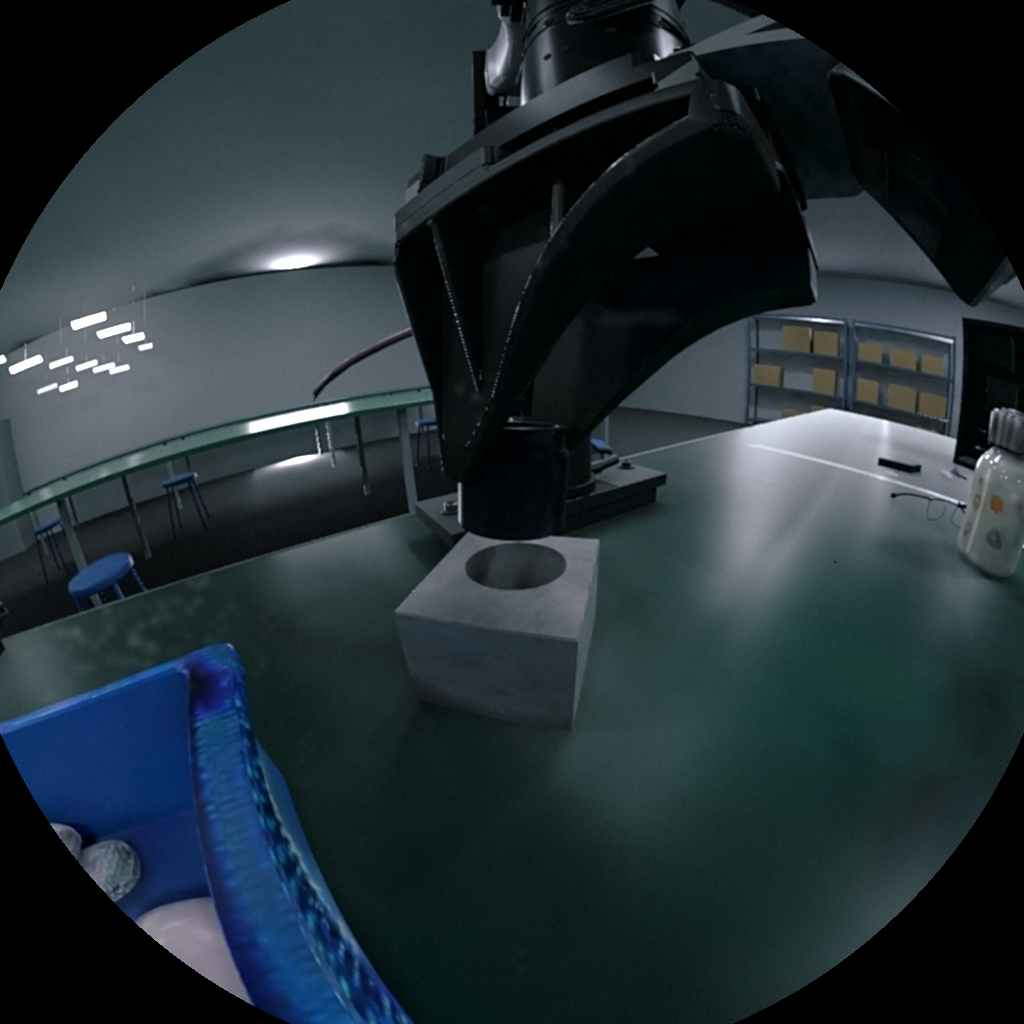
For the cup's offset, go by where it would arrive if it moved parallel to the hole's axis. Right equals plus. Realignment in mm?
0.7 mm
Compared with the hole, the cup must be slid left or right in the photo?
Right
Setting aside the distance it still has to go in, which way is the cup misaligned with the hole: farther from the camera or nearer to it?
Nearer
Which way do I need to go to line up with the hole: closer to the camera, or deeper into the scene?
Deeper into the scene.
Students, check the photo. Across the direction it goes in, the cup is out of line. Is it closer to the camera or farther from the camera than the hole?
Closer
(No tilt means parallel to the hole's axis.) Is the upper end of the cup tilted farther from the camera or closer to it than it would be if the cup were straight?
farther
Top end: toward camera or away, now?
away
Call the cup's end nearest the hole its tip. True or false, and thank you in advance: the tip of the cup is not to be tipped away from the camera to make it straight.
False
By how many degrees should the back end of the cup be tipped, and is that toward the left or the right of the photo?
4.5°, toward the left.
